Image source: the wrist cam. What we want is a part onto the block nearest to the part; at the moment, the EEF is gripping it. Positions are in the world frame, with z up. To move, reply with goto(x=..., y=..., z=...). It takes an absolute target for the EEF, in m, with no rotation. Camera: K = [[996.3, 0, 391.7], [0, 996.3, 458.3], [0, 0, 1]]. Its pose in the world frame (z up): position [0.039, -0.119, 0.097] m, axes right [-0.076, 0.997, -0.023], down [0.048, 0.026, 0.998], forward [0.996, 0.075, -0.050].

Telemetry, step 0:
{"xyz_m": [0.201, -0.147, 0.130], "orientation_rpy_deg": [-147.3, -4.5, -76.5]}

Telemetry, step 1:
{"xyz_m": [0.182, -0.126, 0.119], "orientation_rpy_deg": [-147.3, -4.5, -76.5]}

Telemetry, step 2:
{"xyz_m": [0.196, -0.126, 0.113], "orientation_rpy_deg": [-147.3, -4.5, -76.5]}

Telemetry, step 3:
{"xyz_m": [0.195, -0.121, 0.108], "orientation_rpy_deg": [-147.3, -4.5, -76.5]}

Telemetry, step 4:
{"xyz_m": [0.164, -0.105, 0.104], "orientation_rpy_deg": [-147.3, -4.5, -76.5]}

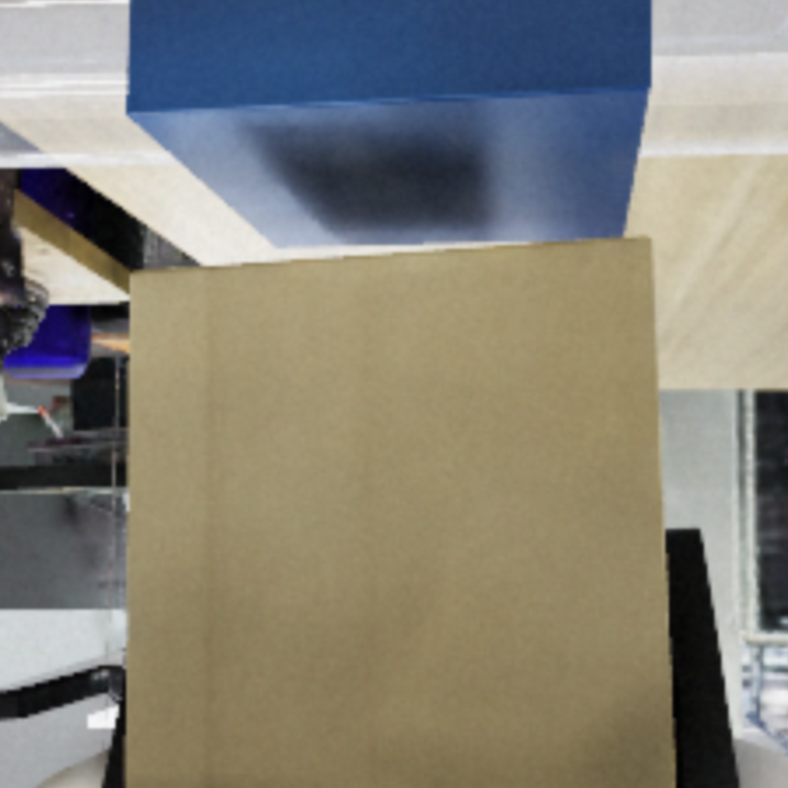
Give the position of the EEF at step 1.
[0.182, -0.126, 0.119]
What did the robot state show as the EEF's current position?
[0.164, -0.105, 0.104]
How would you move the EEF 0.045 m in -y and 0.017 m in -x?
goto(x=0.147, y=-0.150, z=0.104)
